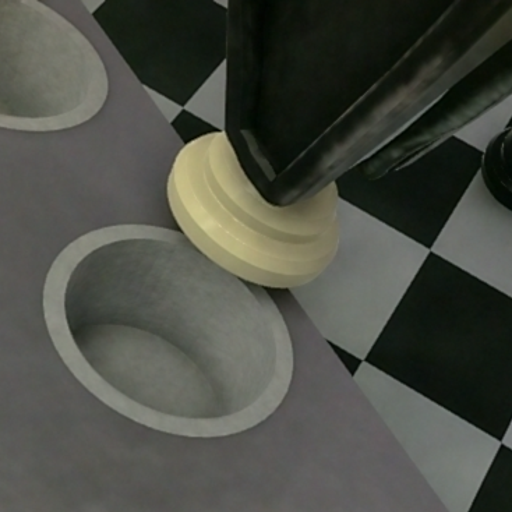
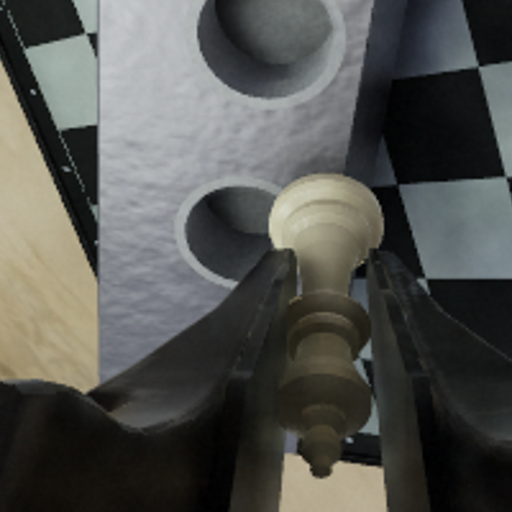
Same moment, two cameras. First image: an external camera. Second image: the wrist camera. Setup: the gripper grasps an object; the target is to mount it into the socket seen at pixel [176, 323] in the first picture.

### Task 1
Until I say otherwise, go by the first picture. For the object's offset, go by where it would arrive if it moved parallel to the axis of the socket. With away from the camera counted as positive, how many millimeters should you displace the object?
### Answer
-21.8 mm
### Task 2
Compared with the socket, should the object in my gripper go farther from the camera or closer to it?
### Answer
It should go closer to the camera.
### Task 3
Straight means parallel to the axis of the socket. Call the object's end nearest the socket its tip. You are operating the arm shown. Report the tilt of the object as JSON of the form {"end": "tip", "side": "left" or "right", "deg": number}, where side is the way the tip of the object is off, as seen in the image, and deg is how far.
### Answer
{"end": "tip", "side": "left", "deg": 2}
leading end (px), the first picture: x=249, y=218
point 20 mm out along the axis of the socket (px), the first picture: x=239, y=214
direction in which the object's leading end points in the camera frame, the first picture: [-0.46, 0.53, 0.71]
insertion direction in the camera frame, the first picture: [-0.43, 0.53, 0.73]
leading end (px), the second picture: x=326, y=218
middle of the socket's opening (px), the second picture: x=244, y=235
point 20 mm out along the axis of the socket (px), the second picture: x=230, y=294
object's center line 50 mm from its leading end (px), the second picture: x=322, y=407
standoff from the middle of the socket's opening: 3.9 mm
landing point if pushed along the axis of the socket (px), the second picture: x=327, y=208
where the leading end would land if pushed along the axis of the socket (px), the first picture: x=238, y=237
